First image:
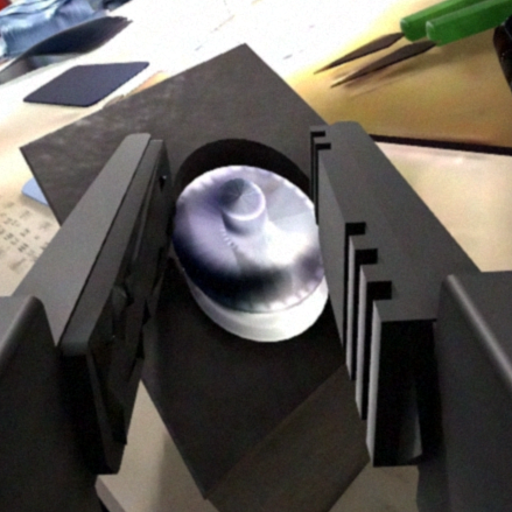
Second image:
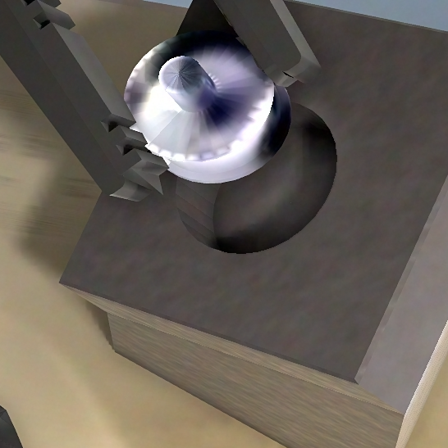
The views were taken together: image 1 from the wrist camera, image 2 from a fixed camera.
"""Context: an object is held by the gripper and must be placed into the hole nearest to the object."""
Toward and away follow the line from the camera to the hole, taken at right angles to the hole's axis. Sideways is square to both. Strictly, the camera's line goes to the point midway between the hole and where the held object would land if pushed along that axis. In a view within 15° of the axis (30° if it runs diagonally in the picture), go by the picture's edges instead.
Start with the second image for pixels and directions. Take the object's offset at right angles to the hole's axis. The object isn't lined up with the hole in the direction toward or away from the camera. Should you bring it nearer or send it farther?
Nearer
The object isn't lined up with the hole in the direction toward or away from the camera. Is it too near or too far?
Too far
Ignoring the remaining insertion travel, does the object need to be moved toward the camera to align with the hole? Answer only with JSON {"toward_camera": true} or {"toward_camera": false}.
{"toward_camera": true}
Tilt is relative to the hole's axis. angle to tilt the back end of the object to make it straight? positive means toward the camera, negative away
-9.4°
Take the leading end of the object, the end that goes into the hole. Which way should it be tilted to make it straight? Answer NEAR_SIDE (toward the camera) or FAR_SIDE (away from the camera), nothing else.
NEAR_SIDE
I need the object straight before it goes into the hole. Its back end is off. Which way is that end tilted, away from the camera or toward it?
Toward the camera.
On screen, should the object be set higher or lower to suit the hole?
lower
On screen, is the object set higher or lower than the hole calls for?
higher
